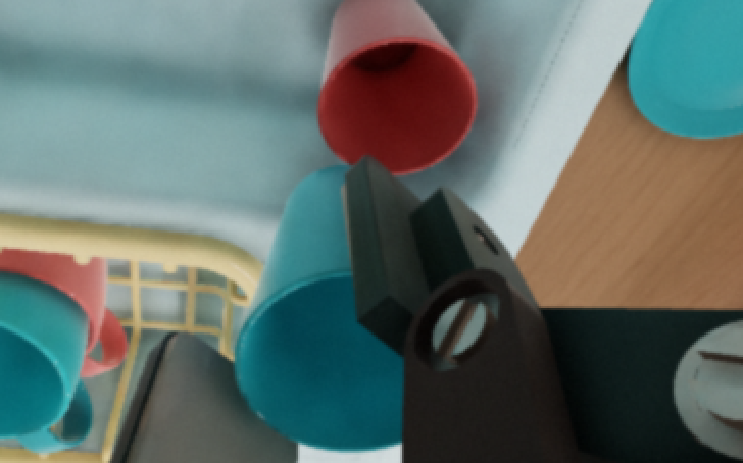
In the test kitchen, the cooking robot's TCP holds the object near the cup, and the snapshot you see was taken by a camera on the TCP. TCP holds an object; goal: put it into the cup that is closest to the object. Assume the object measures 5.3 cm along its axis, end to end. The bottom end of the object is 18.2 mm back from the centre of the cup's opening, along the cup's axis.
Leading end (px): (343, 219)
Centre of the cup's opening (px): (397, 112)
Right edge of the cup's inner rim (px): (472, 101)
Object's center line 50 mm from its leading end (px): (353, 356)
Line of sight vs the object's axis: 29 degrees
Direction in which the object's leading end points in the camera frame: [0.00, -0.43, 0.90]
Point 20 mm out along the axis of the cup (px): (407, 157)
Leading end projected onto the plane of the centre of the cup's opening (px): (340, 176)
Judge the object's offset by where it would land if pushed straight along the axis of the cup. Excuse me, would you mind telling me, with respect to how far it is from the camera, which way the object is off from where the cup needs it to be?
Too far from the camera
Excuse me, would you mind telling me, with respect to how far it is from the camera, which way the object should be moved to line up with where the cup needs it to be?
Nearer the camera
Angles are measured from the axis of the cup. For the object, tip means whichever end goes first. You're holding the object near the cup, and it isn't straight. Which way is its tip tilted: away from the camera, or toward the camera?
away
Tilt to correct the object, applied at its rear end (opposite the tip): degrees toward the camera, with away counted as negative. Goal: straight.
-12°
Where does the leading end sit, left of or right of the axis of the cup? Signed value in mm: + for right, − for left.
-18
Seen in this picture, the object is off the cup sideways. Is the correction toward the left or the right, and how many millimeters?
Toward the right, 18 mm
